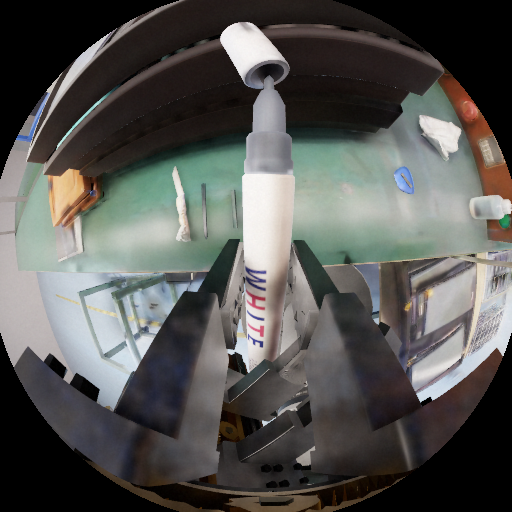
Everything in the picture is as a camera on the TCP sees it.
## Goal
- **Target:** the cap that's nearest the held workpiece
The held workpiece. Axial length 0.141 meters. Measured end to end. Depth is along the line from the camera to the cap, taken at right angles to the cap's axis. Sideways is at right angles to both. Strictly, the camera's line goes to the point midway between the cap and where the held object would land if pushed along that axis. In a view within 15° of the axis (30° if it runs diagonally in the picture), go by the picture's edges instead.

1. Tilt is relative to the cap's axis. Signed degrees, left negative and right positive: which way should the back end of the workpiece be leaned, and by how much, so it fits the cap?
+24°

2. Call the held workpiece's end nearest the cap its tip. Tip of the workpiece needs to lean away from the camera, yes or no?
Yes
